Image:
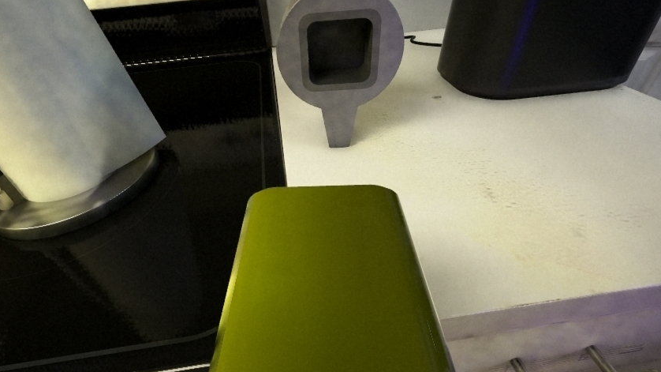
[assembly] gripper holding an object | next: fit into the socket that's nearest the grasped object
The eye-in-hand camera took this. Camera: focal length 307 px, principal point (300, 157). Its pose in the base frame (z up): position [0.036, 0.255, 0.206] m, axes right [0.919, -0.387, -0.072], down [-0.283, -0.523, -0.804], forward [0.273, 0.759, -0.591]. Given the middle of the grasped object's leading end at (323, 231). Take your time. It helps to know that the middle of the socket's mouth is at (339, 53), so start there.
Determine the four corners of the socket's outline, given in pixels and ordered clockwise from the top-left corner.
(305, 22), (373, 17), (369, 81), (309, 85)
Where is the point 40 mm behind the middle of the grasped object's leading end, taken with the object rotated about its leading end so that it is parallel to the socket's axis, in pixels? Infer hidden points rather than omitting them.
(328, 330)
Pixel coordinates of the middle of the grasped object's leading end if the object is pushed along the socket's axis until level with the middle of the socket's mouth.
(313, 62)
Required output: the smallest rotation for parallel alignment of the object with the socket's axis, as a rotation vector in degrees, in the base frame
[0, 0, 1]
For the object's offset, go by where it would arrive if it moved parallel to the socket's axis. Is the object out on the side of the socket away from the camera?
Yes
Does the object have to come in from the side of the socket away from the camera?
Yes
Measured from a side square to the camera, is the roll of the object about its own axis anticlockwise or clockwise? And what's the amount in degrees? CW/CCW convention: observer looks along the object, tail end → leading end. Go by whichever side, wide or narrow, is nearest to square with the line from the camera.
clockwise, 0.5°
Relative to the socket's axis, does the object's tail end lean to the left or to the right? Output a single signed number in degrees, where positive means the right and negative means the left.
-0.8
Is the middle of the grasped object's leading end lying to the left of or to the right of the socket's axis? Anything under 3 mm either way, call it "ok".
left
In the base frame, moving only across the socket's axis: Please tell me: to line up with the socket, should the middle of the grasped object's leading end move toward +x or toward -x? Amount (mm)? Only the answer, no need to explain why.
+x, 22.8 mm
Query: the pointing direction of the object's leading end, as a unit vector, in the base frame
[0.41, 0.91, 0.01]
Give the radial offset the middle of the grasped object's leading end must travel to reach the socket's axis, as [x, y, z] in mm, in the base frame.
[22.8, -10.0, 6.4]
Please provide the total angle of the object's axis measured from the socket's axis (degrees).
0.8°
